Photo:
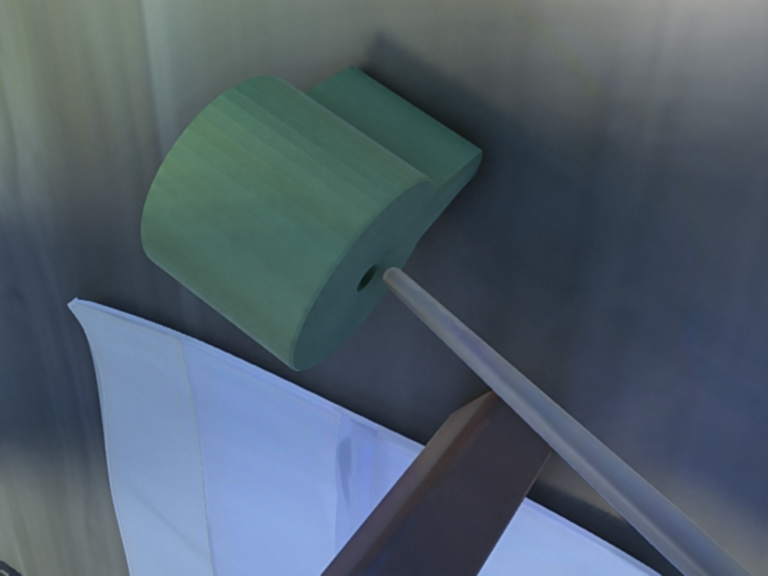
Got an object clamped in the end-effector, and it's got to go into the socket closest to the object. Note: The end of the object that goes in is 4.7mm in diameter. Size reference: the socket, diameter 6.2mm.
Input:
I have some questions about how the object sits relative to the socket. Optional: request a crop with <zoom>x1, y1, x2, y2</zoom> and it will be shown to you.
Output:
<zoom>310, 230, 520, 440</zoom>
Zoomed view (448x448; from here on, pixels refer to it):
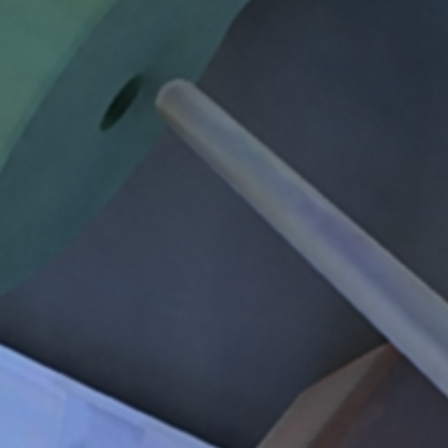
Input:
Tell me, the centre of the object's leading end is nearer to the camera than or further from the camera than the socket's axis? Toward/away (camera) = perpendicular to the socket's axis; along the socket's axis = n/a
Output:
Further
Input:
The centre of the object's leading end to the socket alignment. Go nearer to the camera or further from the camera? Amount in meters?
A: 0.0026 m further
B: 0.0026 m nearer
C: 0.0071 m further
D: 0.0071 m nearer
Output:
B
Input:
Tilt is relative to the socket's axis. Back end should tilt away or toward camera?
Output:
away
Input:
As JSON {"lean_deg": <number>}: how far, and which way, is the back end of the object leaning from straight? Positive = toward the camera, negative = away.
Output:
{"lean_deg": 8.3}
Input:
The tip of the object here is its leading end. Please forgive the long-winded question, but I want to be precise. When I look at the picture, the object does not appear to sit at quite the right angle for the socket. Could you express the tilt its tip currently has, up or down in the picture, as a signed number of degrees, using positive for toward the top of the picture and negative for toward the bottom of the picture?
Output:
+6.5°
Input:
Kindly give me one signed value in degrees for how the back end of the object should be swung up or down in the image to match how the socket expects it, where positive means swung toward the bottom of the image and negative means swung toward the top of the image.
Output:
-6.5°
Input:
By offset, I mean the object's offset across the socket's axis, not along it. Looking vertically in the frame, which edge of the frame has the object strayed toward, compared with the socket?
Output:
The top edge
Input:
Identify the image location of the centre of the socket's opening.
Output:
(122, 102)
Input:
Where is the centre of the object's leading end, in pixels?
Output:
(163, 89)
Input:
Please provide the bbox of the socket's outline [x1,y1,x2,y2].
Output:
[99, 72, 144, 132]
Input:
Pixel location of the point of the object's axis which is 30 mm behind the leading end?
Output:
(417, 320)
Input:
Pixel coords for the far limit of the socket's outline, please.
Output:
(129, 107)
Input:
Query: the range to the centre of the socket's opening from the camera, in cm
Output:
14.8 cm
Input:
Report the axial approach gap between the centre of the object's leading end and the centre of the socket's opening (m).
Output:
0.0017 m
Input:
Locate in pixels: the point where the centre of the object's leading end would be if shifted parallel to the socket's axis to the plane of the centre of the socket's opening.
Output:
(148, 77)
